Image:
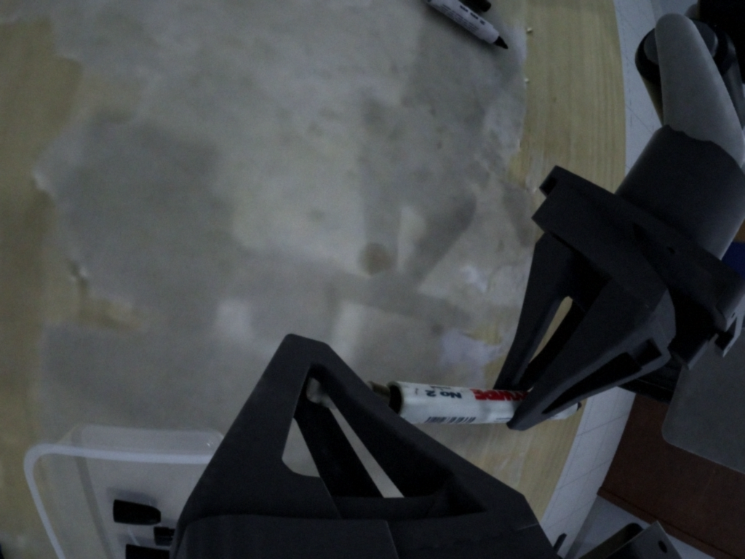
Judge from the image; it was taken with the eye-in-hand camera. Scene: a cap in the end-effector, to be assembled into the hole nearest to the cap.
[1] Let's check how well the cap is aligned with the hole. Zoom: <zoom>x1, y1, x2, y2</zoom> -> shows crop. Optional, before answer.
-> <zoom>280, 350, 410, 480</zoom>
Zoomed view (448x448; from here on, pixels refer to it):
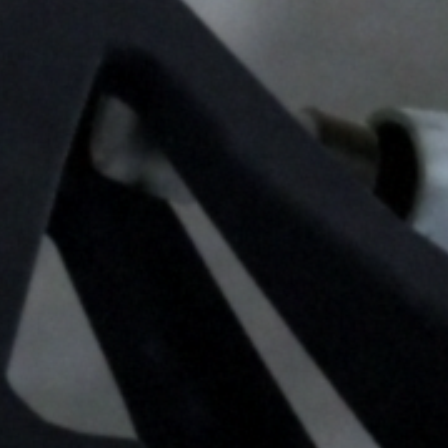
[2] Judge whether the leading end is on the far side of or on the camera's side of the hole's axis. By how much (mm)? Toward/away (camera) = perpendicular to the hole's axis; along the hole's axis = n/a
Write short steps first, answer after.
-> Leading end at (348, 180), hole at (381, 178)
Gap along the axis ≈ 4.0 mm
Pushed straight in, it lands at (383, 182)
Its miss has a component of 2.1 px towards the camera
Scale that way ≈ 5.62 px/mm
Offset = 2.1 / 5.62 = 0.4 mm
=> 0.4 mm to the camera's side
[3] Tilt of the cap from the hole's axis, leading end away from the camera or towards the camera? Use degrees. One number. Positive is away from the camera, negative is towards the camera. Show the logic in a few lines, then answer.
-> If it were straight, the cap would be seen about 58° from end-on
It's seen about 63° from end-on
Its back end leans 63 - 58 = 5° away from the camera, so its leading end points towards the camera
=> -5
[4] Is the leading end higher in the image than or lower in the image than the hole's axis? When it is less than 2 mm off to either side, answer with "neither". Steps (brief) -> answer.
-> Leading end at (348, 180), hole at (381, 178)
Gap along the axis ≈ 4.0 mm
Pushed straight in, it lands at (383, 182)
Its miss has a component of 3.7 px down in the image
Scale that way ≈ 9.99 px/mm
Offset = 3.7 / 9.99 = 0.4 mm
=> neither
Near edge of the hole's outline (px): (417, 181)
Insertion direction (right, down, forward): [0.86, 0.24, 0.46]
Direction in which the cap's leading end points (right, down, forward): [0.86, 0.39, 0.31]
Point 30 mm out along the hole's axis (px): (97, 150)
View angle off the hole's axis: 56°
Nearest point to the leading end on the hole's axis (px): (347, 176)
